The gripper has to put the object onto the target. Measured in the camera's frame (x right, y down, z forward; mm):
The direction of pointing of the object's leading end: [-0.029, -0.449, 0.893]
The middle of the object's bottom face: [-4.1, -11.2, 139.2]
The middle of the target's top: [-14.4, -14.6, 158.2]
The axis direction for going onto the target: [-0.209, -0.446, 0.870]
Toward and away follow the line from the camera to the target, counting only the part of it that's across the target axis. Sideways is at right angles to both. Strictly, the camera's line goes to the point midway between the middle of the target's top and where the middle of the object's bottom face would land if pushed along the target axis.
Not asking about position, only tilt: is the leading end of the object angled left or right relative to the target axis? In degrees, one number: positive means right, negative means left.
10
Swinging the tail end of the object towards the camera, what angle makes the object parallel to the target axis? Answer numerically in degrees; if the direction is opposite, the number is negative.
-4
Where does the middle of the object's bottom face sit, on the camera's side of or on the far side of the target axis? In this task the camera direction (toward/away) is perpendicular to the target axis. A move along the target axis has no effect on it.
camera's side
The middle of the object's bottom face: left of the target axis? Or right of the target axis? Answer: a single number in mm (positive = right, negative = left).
7.6
